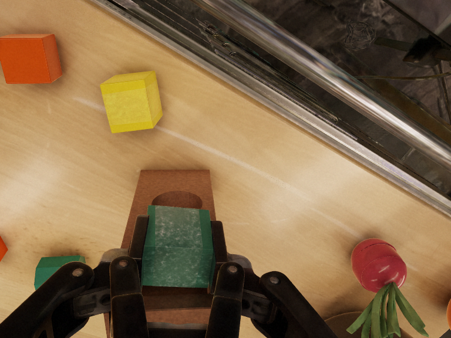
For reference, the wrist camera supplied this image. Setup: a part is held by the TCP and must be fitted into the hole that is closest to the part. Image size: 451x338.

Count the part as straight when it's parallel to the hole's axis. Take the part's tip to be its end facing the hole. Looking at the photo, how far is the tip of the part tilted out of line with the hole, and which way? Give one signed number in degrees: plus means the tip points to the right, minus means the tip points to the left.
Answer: -8°

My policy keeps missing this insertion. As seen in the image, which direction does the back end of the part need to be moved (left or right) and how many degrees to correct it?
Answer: Left, 8 degrees

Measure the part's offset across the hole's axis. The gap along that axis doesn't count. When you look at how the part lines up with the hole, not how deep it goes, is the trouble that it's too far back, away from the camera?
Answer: No
